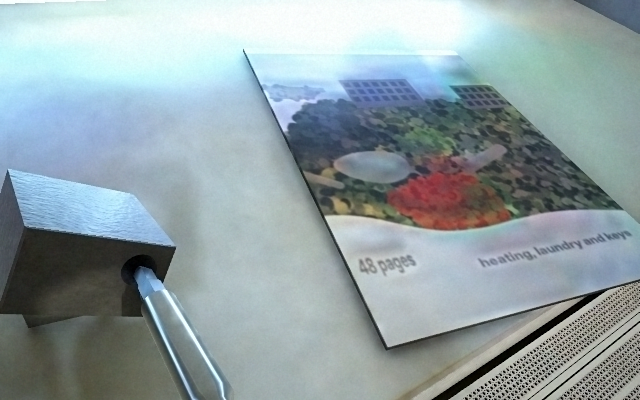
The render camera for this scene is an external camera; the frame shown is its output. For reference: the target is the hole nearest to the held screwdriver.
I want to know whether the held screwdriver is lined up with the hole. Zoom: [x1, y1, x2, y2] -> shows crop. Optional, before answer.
[70, 220, 200, 350]
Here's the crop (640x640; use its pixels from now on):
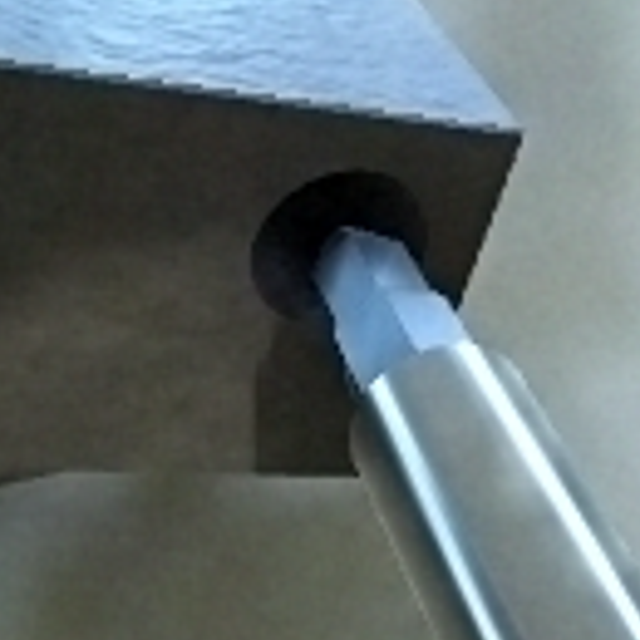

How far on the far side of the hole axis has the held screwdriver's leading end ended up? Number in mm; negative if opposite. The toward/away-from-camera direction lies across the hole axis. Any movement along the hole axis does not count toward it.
-1.9

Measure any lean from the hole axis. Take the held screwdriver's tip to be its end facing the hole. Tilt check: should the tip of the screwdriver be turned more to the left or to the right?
left

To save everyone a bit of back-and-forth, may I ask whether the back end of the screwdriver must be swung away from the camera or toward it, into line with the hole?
Away

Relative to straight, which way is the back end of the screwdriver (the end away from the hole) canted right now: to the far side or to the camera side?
Camera side

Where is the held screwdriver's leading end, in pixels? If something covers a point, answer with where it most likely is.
(342, 241)

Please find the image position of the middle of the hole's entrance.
(341, 247)

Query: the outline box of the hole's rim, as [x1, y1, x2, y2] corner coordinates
[249, 169, 428, 324]

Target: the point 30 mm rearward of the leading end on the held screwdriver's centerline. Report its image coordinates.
(485, 507)

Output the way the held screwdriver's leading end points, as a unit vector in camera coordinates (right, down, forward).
[-0.54, -0.31, 0.78]

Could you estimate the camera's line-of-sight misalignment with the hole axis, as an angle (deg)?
34 degrees

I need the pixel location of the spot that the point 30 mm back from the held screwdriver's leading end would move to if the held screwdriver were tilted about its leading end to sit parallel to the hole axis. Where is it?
(527, 530)

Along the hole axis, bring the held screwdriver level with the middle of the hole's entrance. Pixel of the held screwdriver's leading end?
(330, 222)
